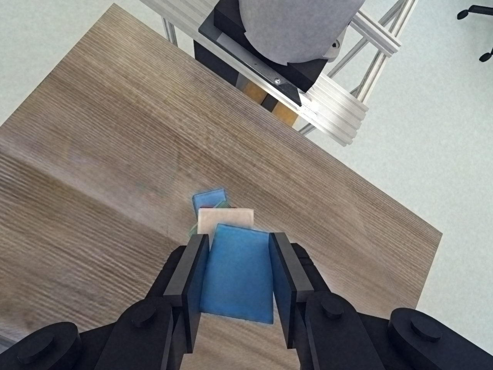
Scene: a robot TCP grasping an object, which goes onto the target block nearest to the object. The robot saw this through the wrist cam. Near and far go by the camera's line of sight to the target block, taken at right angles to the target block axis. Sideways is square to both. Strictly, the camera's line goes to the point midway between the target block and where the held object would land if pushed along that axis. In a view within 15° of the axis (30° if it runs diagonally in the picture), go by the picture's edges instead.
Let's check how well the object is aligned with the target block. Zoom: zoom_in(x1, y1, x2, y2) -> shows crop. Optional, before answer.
zoom_in(160, 180, 320, 340)
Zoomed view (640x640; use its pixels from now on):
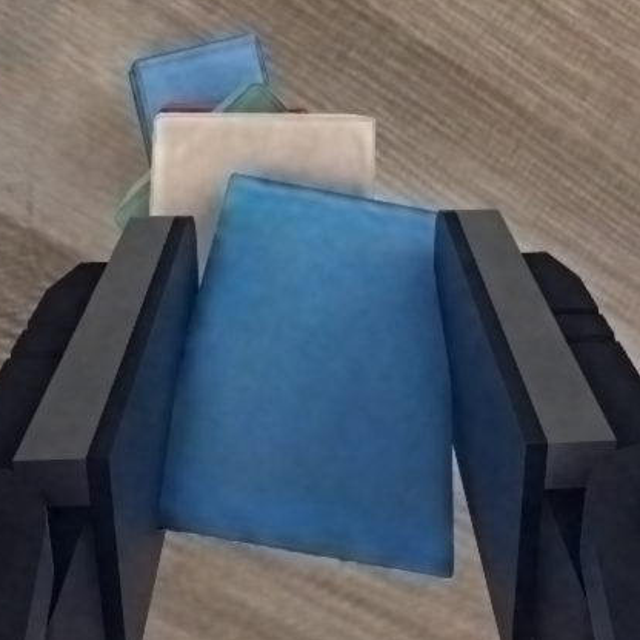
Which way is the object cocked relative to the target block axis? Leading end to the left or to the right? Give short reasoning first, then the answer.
Leading end at (321, 301)
20 mm back along its center line: (323, 359)
If it were straight, that would be at (353, 356)
The difference has a component of 27.9 px to the left
At about 9.86 px/mm, that's 27.9 / 9.86 = 2.8 mm
Its tail end leans asin(2.8 / 20) = 8° that way, so its leading end points to the right
Answer: Right
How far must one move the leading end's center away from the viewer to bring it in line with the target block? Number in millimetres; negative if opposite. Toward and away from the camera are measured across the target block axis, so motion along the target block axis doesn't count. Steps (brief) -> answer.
Leading end at (321, 301), target block at (265, 224)
Gap along the axis ≈ 4.1 mm
Pushed straight on, it lands at (315, 292)
Its miss has a component of 84.6 px away from the viewer
Scale that way ≈ 7.33 px/mm
Offset = 84.6 / 7.33 = 11.5 mm
Answer: -11.5
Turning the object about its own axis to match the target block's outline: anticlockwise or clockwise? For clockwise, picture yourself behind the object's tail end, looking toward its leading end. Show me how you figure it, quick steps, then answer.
Across its leading end, its midline runs from (209, 280) to (431, 321)
Matched to the target block, that would run from (207, 300) to (433, 301)
So it's rolled about 10° clockwise
Answer: Anticlockwise
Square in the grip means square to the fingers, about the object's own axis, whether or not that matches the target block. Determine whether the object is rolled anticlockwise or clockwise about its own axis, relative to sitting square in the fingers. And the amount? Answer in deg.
12° clockwise
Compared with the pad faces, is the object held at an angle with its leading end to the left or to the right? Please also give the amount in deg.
0°
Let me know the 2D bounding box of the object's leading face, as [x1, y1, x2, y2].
[186, 171, 451, 432]
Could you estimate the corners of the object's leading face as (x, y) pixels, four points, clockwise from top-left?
(231, 171), (451, 213), (411, 432), (186, 391)
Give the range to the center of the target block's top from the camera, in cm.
10.6 cm
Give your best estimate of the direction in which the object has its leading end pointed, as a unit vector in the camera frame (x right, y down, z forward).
[-0.05, 0.07, 1.00]
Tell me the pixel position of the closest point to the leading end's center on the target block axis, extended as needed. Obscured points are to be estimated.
(268, 230)
